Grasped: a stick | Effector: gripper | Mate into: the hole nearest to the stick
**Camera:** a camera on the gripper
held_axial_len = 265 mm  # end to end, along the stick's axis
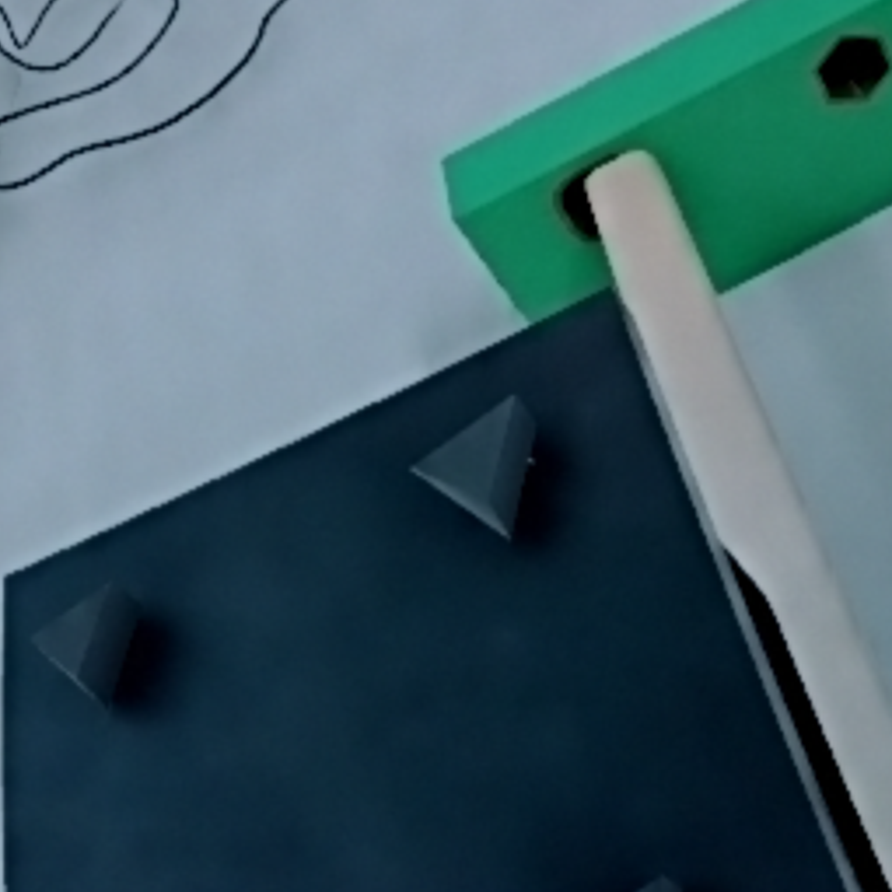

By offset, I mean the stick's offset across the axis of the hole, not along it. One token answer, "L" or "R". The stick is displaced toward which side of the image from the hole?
R
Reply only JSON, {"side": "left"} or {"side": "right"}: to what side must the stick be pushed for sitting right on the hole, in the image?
{"side": "left"}
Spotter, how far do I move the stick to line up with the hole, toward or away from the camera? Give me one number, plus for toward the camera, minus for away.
-3 mm
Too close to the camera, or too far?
Too close.
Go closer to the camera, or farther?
Farther.
